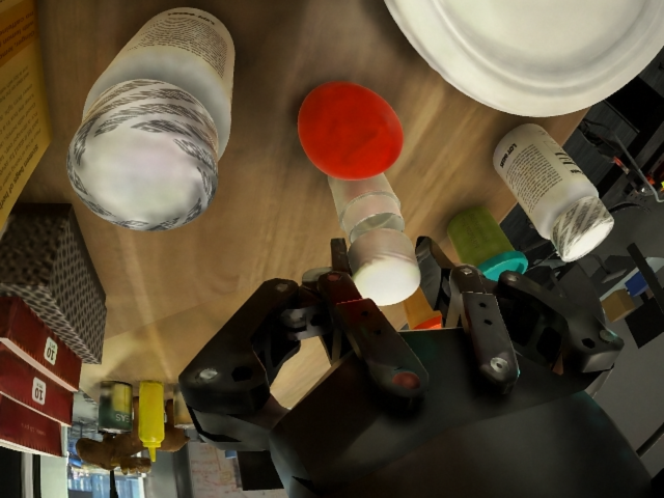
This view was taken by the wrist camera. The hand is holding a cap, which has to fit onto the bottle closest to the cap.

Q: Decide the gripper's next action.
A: Tilt the cap's tail end 5° right and 12° away from the camera, pivoting on its leading end. Shift the cap 2 mm right and 3 mm towards the camera. Then slide it straight on.
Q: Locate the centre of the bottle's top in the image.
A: [377, 233]
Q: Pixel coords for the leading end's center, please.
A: [380, 254]
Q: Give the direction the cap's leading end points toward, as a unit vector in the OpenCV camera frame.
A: [-0.06, -0.68, 0.73]
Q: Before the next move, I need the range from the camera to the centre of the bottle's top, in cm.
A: 17.2 cm
